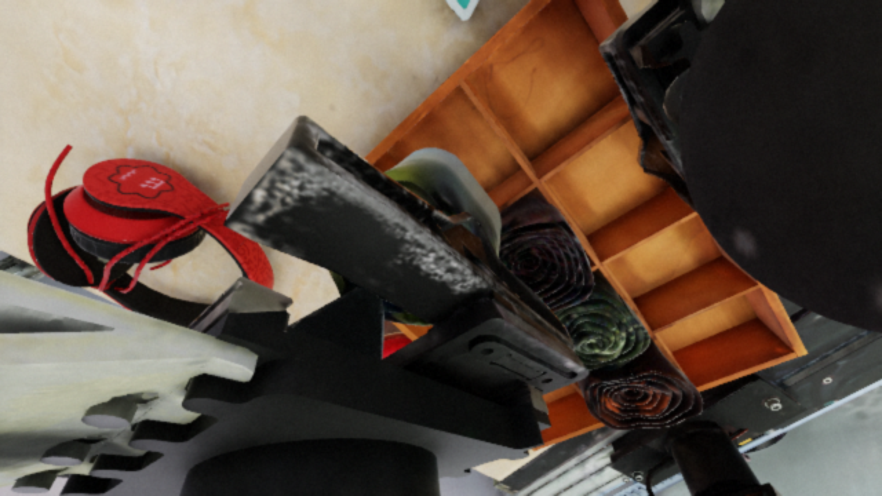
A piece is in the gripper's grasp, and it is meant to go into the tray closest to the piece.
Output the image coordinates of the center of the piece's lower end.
(430, 218)
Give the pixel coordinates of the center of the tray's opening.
(451, 174)
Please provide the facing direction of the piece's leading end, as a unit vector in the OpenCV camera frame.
[0.18, -0.45, 0.88]
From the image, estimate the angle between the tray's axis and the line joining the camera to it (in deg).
17 degrees
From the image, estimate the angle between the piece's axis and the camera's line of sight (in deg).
25 degrees
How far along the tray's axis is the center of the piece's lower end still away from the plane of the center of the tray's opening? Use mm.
Unclear at this size: roughly 29 to 54 mm. A closer look would help.
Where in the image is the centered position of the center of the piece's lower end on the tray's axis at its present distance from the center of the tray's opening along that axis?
(447, 189)
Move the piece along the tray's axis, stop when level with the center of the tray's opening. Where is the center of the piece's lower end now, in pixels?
(436, 201)
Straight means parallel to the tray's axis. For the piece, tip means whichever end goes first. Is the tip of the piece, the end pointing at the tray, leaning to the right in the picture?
Yes
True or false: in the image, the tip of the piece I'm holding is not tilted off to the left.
True
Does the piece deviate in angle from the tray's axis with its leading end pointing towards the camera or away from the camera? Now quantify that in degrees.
away, 1 degree
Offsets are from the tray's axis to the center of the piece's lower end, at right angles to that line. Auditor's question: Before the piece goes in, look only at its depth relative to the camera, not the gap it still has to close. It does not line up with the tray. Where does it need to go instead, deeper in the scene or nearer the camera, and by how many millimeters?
Nearer the camera, 22.7 mm
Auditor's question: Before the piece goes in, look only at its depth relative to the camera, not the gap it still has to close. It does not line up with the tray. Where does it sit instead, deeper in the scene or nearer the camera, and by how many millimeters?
Deeper in the scene, 22.7 mm
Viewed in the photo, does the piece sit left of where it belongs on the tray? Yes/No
Yes
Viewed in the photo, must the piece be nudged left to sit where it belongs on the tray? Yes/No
No
